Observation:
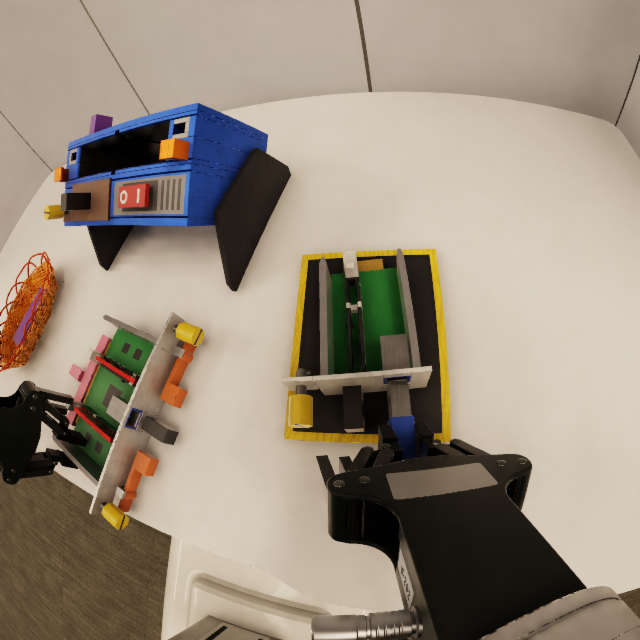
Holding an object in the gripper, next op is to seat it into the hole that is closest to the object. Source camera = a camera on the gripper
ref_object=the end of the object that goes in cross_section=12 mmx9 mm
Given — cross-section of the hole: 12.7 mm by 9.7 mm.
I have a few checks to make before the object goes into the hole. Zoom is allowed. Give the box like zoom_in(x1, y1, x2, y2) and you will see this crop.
zoom_in(350, 360, 450, 460)
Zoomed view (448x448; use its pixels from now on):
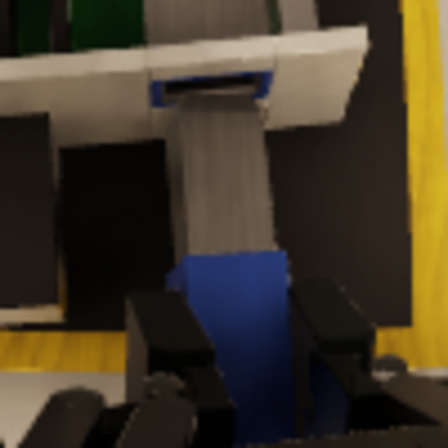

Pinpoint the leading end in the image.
(210, 101)

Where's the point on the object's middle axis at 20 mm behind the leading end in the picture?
(223, 240)

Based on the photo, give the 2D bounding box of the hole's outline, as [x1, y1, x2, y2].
[162, 74, 261, 104]

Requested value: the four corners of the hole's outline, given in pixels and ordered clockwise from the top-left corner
(162, 83), (261, 74), (257, 95), (163, 104)

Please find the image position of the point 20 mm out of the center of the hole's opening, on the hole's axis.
(223, 230)

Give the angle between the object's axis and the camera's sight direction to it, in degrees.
72.4°

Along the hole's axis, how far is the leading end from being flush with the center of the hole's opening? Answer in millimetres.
1.2 mm

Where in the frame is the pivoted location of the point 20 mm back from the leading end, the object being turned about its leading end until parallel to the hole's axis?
(222, 241)

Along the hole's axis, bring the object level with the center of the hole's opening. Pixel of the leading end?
(210, 93)

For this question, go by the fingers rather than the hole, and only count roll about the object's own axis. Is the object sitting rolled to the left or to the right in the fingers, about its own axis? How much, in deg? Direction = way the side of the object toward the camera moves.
Right, 1.6°

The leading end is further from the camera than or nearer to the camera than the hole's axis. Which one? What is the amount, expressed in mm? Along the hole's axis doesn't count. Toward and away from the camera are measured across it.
Can't tell exactly from this view: somewhere between 0.0 mm and 10.0 mm further. I'd look again from closer, or from another side.

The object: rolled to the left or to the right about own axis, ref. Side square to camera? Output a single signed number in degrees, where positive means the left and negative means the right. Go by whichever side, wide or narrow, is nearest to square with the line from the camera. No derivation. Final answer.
-14.4

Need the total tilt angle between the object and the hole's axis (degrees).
1.9°
